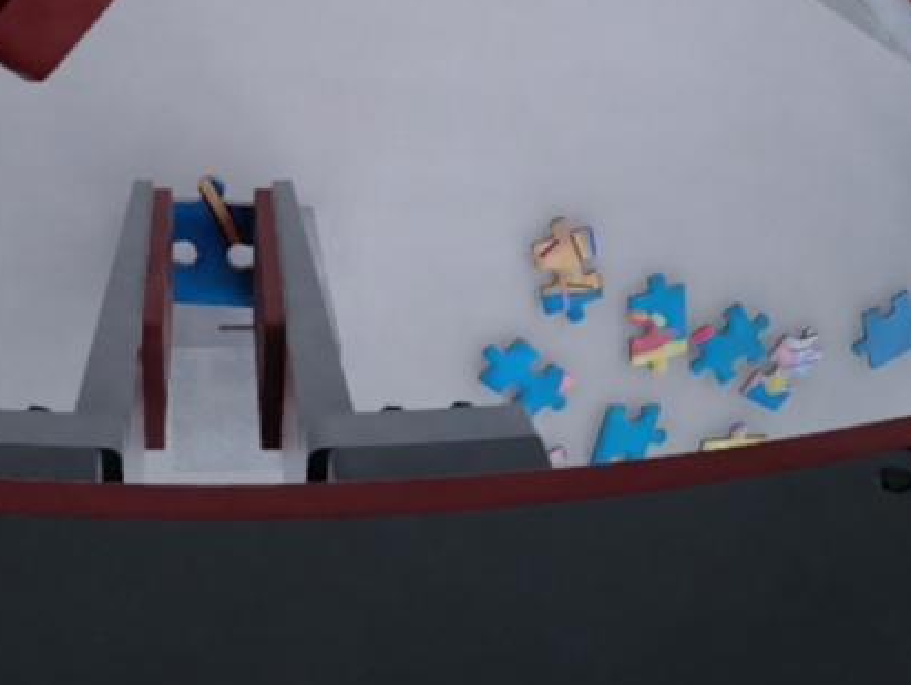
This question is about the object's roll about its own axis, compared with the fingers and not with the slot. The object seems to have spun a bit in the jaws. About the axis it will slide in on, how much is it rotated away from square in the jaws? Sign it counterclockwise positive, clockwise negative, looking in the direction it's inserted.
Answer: -7°
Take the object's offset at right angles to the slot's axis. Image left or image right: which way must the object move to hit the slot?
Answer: Image right
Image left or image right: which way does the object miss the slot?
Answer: Image left
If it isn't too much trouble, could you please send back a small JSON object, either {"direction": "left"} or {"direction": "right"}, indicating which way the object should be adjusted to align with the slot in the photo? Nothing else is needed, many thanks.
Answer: {"direction": "right"}
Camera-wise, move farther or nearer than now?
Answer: Farther
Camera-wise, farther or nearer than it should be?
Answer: Nearer
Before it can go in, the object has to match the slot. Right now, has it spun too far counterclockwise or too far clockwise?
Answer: clockwise
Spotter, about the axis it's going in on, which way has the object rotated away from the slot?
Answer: Clockwise
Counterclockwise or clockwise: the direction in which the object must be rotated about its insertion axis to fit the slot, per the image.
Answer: counterclockwise
